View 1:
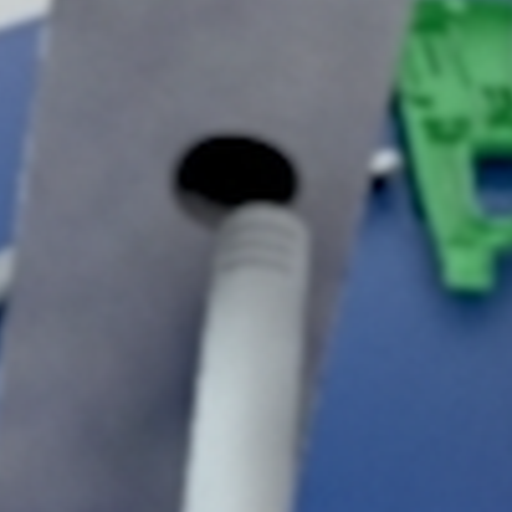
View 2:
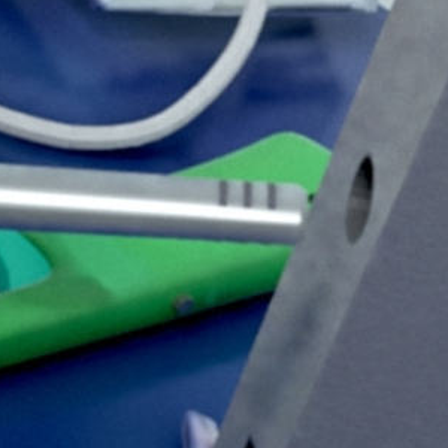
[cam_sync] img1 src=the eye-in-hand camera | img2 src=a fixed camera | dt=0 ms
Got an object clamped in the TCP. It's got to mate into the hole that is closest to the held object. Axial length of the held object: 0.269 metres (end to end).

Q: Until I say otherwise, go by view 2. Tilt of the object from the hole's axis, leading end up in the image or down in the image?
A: up

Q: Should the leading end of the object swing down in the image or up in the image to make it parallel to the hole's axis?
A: down

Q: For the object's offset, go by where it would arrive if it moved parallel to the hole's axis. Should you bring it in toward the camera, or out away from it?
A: Out away from it

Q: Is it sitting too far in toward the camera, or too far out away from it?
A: Too far in toward the camera

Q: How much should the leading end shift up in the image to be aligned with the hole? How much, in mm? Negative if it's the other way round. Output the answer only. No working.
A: 3

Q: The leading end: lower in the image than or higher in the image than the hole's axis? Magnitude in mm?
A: lower, 3 mm

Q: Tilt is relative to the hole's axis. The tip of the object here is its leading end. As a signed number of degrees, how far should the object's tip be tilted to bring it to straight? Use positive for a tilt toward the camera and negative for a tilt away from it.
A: -4°

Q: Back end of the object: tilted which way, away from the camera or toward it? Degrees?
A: Away from the camera, 4°
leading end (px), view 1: [264, 230]
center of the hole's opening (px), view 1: [235, 181]
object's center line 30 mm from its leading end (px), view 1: [254, 447]
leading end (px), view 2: [305, 216]
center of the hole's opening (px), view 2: [360, 199]
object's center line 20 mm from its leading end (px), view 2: [120, 209]
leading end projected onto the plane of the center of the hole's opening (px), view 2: [357, 227]
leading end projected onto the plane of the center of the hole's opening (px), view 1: [267, 201]

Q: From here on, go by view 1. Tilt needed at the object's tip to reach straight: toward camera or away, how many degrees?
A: Away, 9°

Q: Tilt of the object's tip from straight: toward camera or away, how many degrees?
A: Toward, 9°
